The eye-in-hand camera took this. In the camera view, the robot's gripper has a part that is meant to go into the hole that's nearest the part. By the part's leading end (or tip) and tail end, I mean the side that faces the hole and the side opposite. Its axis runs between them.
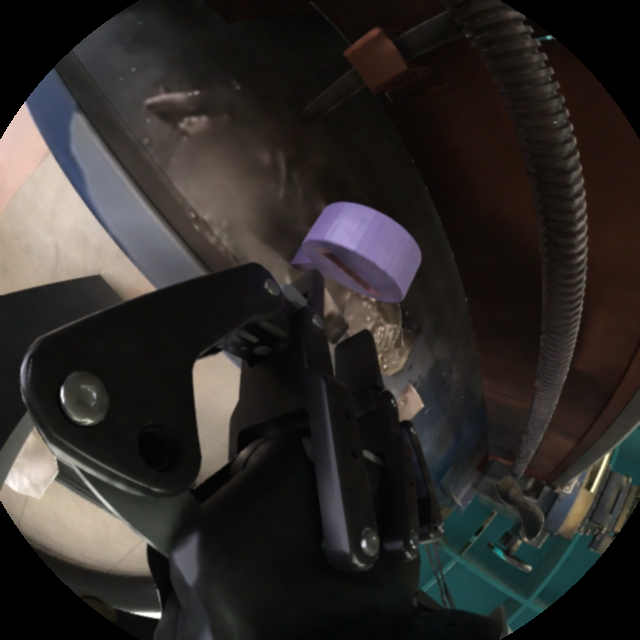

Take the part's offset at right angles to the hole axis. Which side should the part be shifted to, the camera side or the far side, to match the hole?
The far side, 8.5 mm.
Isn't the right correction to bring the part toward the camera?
No
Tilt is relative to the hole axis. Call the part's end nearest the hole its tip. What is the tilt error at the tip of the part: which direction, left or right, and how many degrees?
Right, 11°
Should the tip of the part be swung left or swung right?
It should be swung left.
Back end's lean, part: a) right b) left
b
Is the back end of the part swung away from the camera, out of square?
No
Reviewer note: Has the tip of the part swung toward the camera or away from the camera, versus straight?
The tip has swung 4° away from the camera.
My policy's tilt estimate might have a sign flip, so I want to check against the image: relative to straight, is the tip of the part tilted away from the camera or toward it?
The tip is tilted away from the camera.
